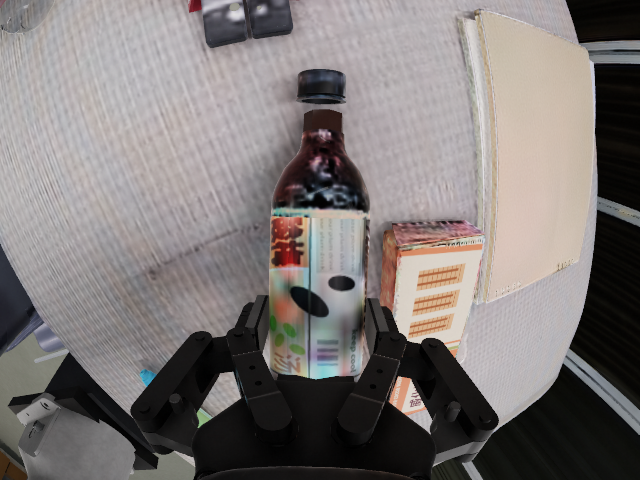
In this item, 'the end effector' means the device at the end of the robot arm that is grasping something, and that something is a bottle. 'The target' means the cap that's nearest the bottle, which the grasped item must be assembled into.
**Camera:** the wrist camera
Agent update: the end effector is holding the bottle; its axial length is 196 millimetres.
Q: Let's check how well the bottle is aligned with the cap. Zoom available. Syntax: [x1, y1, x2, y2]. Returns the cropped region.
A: [250, 50, 430, 230]
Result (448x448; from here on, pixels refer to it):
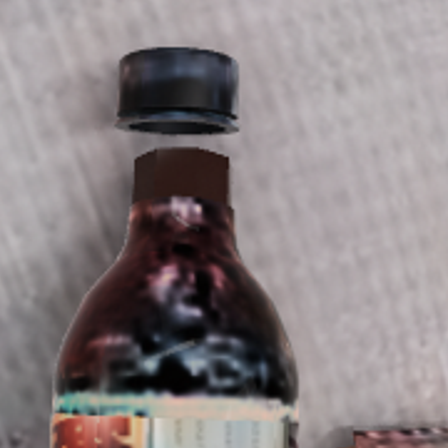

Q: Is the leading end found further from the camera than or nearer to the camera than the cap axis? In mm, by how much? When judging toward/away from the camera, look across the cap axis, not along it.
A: Unclear from this view: probably between 12.0 mm nearer and 7.0 mm further. I'd look again from closer, or from another side.

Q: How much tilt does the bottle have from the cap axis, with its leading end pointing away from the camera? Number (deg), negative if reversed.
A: 14

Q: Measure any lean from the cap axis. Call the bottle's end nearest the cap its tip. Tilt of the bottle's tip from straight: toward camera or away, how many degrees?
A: Away, 14°

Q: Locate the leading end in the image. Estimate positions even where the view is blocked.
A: (184, 163)

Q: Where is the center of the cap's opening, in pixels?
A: (177, 127)

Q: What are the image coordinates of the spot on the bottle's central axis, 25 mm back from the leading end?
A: (181, 257)

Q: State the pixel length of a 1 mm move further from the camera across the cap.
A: 0.5

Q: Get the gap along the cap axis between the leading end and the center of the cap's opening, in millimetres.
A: 8.8

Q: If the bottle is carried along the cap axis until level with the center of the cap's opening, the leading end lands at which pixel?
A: (185, 129)
